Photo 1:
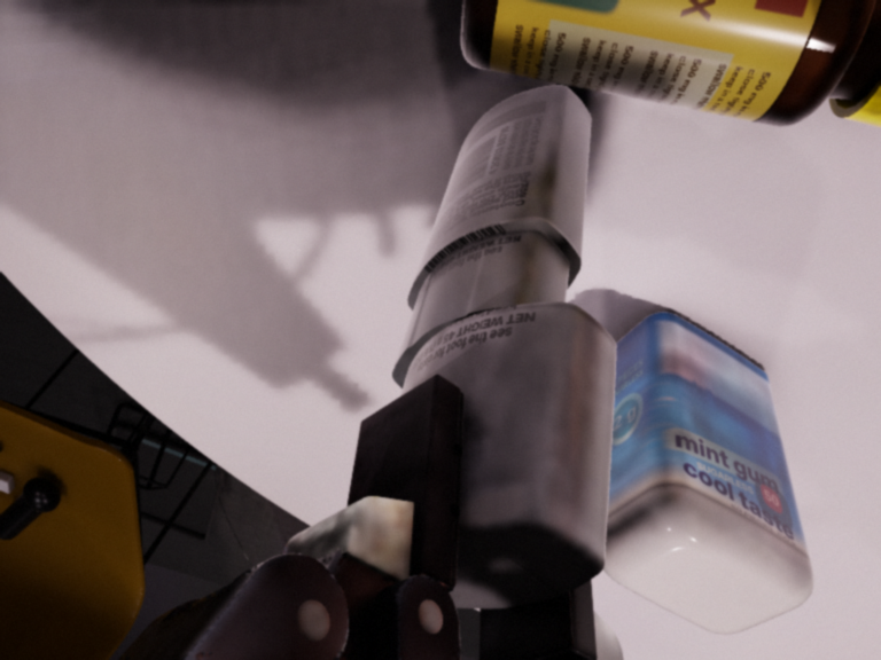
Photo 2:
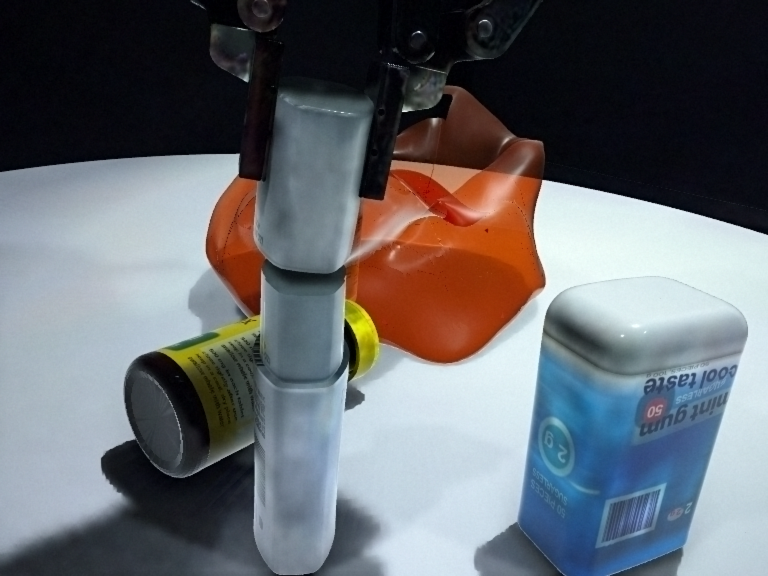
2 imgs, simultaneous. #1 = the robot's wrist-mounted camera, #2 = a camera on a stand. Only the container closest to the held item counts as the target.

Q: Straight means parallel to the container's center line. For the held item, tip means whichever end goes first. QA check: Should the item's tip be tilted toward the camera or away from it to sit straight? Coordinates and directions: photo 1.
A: The tip should be tilted 6.5° away from the camera.

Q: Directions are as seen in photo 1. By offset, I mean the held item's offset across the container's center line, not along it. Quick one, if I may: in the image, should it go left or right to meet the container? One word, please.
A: left

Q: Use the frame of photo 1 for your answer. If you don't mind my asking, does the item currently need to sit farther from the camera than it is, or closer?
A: farther

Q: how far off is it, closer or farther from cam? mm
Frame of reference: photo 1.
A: closer, 8 mm

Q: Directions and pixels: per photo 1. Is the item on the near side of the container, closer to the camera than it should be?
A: Yes
